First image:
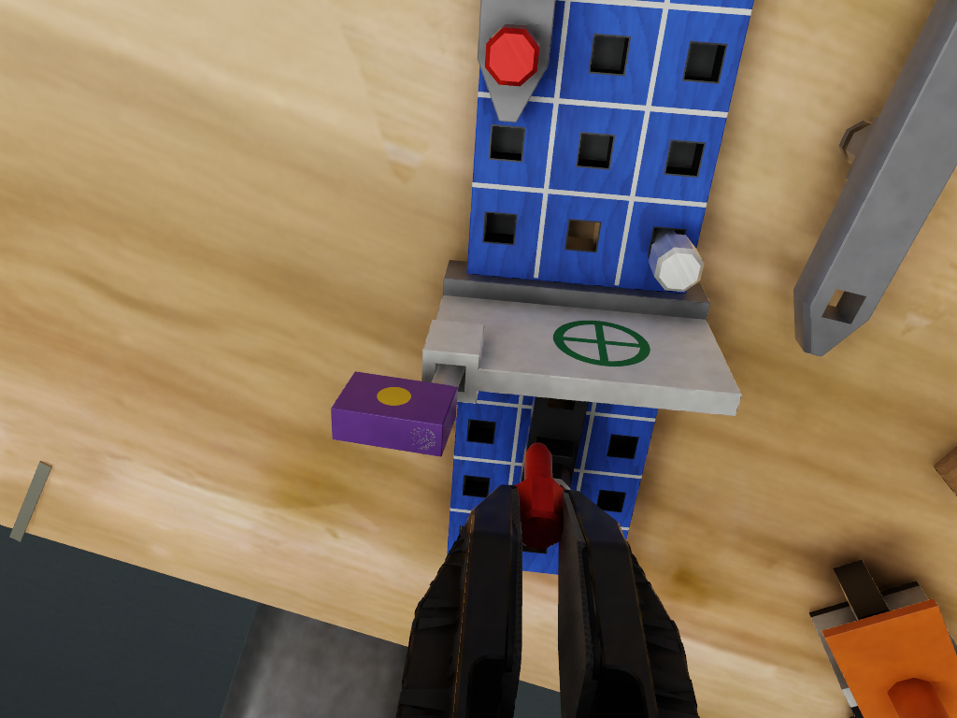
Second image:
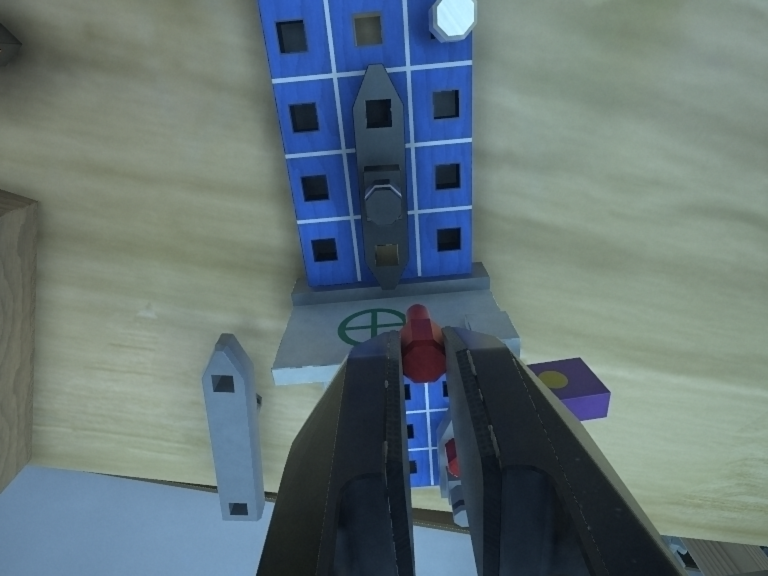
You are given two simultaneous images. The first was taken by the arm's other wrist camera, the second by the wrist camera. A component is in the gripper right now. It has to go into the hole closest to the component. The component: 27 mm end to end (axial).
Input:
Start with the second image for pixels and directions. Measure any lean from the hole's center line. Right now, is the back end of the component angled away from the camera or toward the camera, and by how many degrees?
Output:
Toward the camera, 4 degrees
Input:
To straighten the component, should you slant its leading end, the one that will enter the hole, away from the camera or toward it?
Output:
toward
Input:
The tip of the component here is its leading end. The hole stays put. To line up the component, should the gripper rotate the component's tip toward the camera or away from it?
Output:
Rotate the tip 4° toward the camera.
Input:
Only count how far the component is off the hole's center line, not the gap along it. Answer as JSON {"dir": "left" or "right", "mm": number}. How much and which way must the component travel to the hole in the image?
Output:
{"dir": "left", "mm": 7.2}
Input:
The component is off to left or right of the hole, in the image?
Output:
Right
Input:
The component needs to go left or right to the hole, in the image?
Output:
Left
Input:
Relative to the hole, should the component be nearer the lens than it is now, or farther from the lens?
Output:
Nearer
